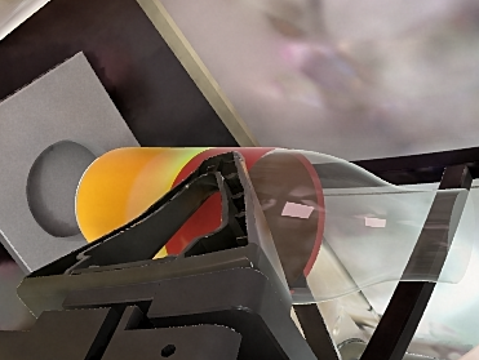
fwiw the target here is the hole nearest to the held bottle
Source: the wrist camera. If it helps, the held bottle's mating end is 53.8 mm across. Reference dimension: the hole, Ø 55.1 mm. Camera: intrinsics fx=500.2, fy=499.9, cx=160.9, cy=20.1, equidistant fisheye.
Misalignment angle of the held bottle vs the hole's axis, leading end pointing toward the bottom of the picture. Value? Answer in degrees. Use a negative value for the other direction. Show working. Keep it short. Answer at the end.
Leading end at [119, 202]
50 mm back along its center line: [191, 214]
If it were straight, that would be at [180, 208]
The difference has a component of 4.8 px toward the bottom of the picture
At about 2.48 px/mm, that's 4.8 / 2.48 = 1.9 mm
Its back end leans asin(1.9 / 50) = 2° that way, so its leading end points toward the top of the picture
Answer: -2

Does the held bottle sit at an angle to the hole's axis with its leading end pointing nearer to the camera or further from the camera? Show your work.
If it were straight, the held bottle would be seen about 29° from end-on
It's seen about 35° from end-on
Its back end leans 35 - 29 = 6° further from the camera, so its leading end points nearer to the camera
Answer: nearer

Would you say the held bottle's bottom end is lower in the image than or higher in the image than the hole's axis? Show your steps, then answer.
Leading end at [119, 202], hole at [76, 190]
Gap along the axis ≈ 31.9 mm
Pushed straight in, it lands at [90, 198]
Its miss has a component of 6.2 px toward the bottom of the picture
Scale that way ≈ 1.86 px/mm
Offset = 6.2 / 1.86 = 3.3 mm
Answer: lower

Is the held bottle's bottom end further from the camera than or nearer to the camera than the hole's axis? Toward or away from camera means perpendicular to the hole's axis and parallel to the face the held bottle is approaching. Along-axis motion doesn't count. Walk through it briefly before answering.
Leading end at [119, 202], hole at [76, 190]
Gap along the axis ≈ 31.9 mm
Pushed straight in, it lands at [90, 198]
Its miss has a component of 15.3 px further from the camera
Scale that way ≈ 1.73 px/mm
Offset = 15.3 / 1.73 = 8.8 mm
Answer: further

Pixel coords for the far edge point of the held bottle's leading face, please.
[160, 205]

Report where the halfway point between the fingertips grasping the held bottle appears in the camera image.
[256, 220]

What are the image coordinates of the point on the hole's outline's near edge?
[26, 183]

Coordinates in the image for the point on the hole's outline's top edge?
[82, 139]

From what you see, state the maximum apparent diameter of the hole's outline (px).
103 px

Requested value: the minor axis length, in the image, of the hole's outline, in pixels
96 px

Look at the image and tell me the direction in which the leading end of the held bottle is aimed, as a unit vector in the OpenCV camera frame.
[-0.63, 0.18, 0.75]

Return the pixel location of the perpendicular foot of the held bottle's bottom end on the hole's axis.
[103, 193]
